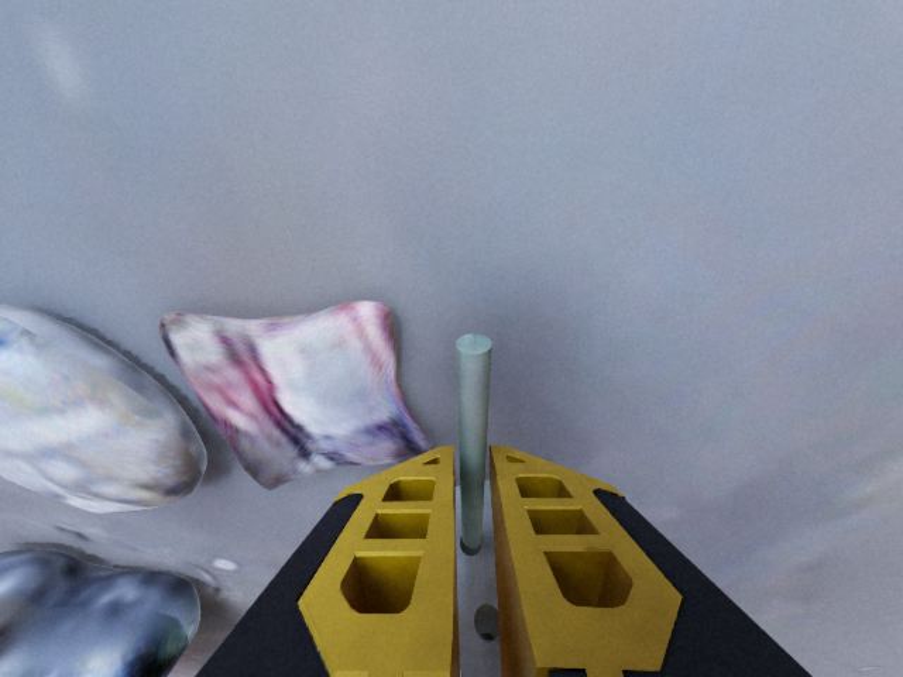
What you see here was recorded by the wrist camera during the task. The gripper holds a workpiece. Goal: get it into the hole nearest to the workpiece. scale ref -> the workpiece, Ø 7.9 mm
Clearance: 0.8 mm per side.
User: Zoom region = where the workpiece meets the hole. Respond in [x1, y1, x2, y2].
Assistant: [390, 430, 540, 580]
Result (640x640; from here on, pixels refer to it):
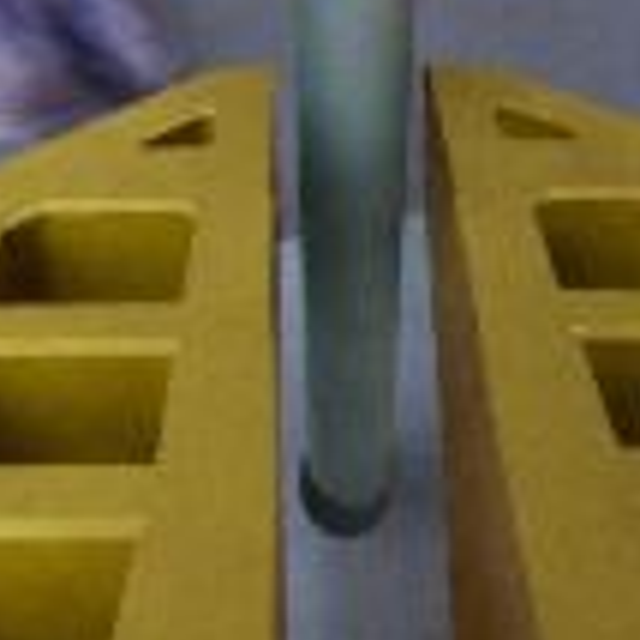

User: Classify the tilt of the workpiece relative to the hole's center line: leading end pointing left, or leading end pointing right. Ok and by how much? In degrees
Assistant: left, 1°

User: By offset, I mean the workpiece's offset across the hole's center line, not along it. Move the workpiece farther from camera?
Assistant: Yes

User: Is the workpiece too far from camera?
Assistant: No

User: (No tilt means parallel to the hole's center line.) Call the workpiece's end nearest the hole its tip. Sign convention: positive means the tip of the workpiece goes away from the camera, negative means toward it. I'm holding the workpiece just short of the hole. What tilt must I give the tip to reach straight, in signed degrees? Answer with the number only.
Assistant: -4
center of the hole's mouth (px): (345, 483)
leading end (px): (349, 457)
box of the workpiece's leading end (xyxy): [308, 411, 391, 506]
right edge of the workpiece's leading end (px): (391, 457)
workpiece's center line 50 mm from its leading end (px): (352, 152)
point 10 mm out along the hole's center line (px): (343, 430)
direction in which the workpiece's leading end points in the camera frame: [0.04, 0.83, 0.56]
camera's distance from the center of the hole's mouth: 15.1 cm
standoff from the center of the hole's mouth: 8.9 mm
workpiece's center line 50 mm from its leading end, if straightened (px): (338, 110)
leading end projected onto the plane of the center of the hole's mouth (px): (351, 504)
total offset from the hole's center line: 1.9 mm
